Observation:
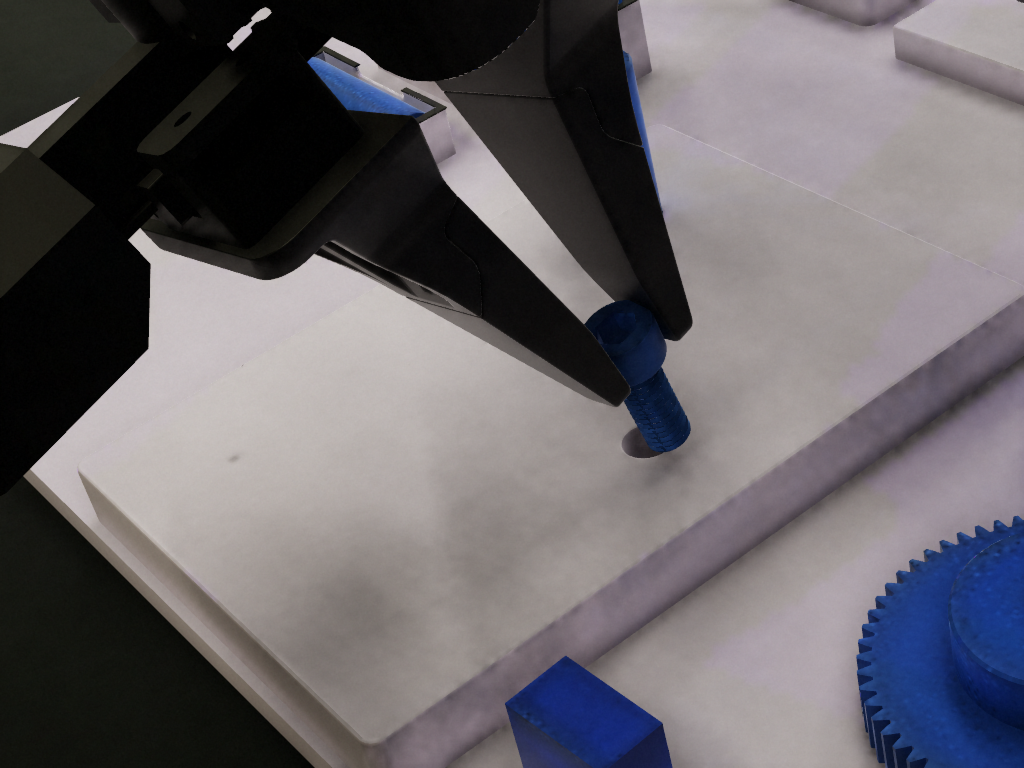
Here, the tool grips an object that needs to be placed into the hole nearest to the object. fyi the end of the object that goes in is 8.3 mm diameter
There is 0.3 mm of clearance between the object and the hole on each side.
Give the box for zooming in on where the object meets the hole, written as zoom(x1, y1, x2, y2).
zoom(500, 250, 800, 550)
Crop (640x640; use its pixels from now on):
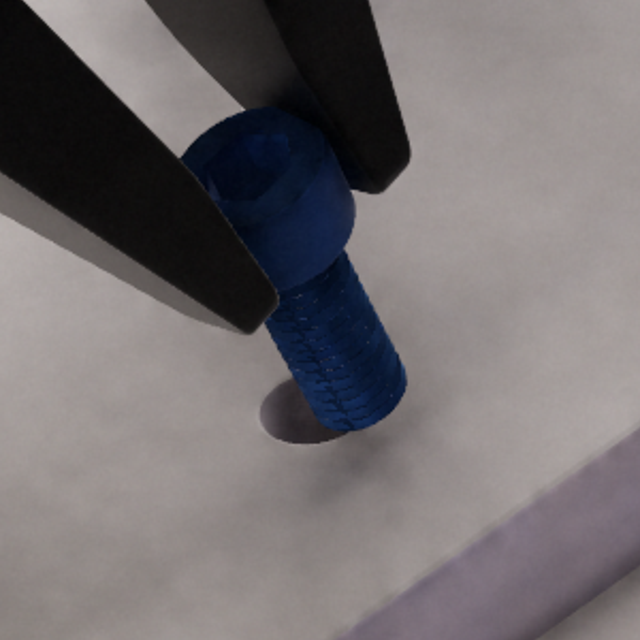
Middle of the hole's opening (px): (314, 406)
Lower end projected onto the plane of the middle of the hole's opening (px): (368, 434)
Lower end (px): (361, 394)
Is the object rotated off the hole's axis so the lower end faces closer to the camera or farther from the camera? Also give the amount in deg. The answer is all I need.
8° farther
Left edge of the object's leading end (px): (313, 410)
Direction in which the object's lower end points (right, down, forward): [0.37, 0.64, 0.67]
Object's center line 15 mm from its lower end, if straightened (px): (332, 249)
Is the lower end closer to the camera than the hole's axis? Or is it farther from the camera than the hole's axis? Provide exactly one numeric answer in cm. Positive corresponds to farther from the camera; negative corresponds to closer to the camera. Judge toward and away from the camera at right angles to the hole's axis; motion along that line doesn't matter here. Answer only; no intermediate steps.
-0.50
